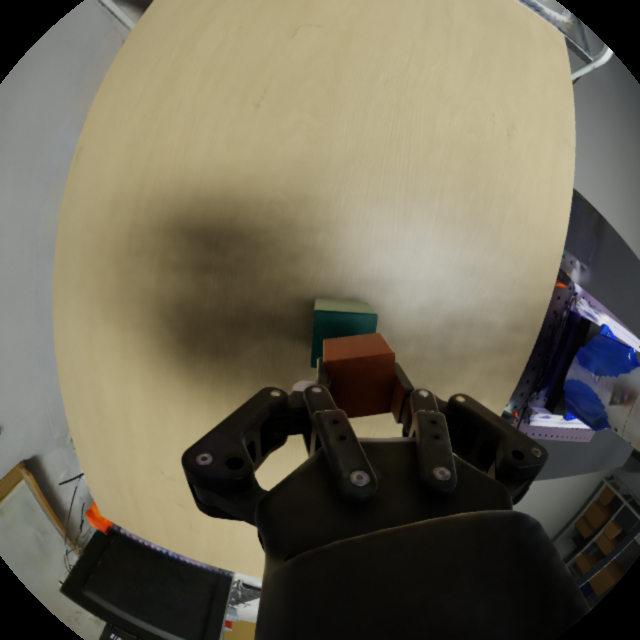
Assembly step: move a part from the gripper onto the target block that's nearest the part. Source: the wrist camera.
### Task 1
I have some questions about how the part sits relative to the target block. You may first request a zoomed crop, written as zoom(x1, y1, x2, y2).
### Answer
zoom(270, 280, 420, 430)
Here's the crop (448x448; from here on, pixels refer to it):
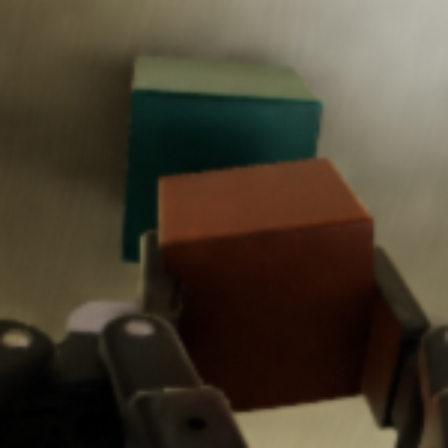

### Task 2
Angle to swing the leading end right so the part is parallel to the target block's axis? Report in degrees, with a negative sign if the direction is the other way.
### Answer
0

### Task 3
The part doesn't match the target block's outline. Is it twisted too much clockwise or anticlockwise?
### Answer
anticlockwise

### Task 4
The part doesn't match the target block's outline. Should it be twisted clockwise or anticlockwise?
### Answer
clockwise

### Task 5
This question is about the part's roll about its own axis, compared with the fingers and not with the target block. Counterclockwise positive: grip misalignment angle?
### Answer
+11°

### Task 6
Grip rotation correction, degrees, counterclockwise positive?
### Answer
-11°

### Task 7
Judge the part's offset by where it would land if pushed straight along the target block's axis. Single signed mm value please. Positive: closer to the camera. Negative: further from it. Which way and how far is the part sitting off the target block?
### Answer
-4.6

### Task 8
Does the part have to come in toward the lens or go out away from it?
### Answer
in

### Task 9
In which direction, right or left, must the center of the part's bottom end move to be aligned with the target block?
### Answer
left

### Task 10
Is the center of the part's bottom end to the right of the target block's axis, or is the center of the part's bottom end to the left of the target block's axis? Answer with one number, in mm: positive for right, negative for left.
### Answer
3.7
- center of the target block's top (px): (220, 185)
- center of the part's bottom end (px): (250, 245)
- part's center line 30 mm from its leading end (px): (268, 303)
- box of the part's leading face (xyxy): [156, 155, 336, 329]
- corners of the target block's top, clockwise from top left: (130, 88), (324, 101), (301, 273), (119, 263)
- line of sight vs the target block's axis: 20°
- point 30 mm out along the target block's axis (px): (229, 227)
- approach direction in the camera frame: [0.01, -0.25, 0.97]
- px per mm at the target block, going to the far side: 3.5
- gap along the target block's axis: 32.9 mm
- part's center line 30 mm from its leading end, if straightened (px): (267, 305)
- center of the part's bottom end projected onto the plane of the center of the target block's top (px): (237, 197)
